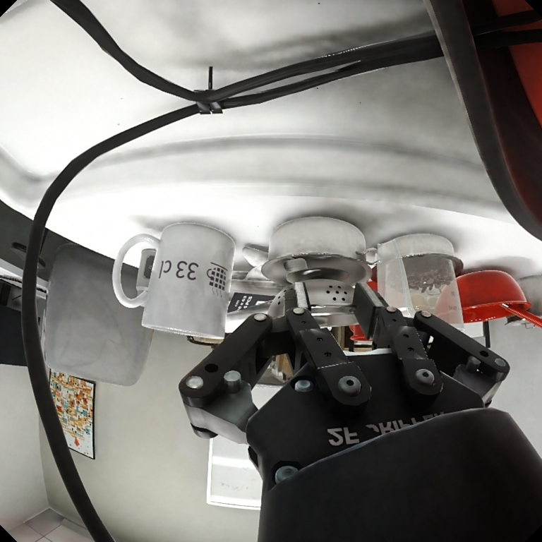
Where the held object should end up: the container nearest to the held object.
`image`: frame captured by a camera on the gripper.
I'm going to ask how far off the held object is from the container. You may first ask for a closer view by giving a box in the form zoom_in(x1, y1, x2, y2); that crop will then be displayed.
zoom_in(230, 210, 440, 420)
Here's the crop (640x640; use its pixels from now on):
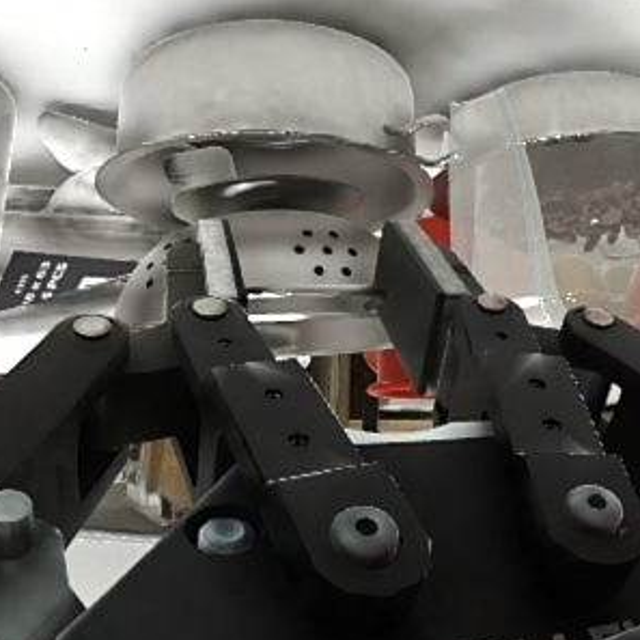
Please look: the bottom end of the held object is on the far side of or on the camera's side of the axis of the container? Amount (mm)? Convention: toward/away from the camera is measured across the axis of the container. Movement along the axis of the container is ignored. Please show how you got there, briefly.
Leading end at (267, 203), container at (264, 198)
Gap along the axis ≈ 2.0 mm
Pushed straight in, it lands at (267, 197)
Its miss has a component of 1.5 px towards the camera
Scale that way ≈ 1.06 px/mm
Offset = 1.5 / 1.06 = 1.4 mm
Answer: Camera's side, 1.4 mm
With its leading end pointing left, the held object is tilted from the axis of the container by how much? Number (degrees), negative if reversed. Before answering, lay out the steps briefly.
Leading end at (267, 203)
30 mm back along its center line: (269, 306)
If it were straight, that would be at (263, 305)
The difference has a component of 6.0 px right
At about 3.53 px/mm, that's 6.0 / 3.53 = 1.7 mm
Its back end leans asin(1.7 / 30) = 3° that way, so its leading end points left
Answer: 3
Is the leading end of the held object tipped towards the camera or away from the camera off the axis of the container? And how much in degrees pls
Towards, 2 degrees
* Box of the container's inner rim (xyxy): [111, 140, 417, 239]
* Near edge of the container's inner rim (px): (265, 139)
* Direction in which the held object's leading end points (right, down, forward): [0.02, -0.96, 0.30]
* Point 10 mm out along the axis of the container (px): (263, 231)
